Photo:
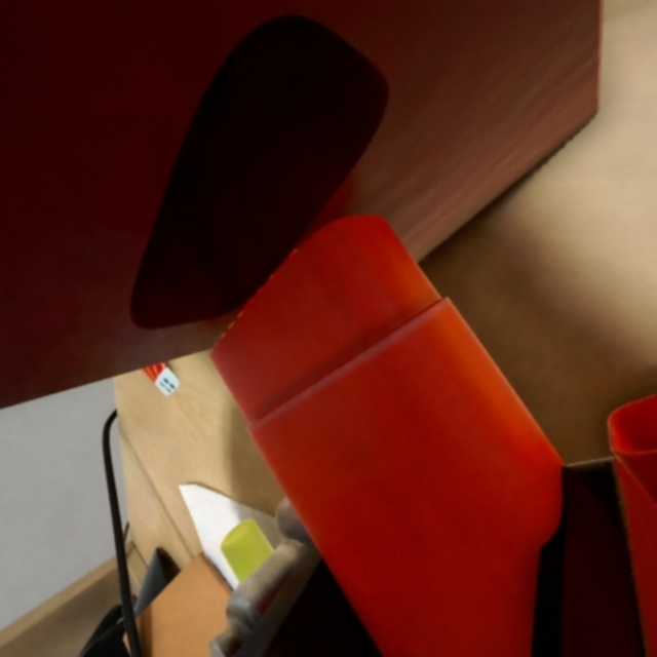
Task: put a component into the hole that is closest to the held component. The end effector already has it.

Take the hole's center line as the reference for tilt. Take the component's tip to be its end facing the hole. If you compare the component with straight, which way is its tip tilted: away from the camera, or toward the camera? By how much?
Toward the camera, 4 degrees
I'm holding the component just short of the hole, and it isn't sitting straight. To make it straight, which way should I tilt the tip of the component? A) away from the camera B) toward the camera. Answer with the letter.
A
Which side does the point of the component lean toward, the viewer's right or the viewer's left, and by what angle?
The viewer's left, 2°
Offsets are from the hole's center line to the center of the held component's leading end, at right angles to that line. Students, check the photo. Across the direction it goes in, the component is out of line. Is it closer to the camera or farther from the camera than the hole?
Farther
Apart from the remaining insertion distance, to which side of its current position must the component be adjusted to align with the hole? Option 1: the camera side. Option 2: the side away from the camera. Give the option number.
1
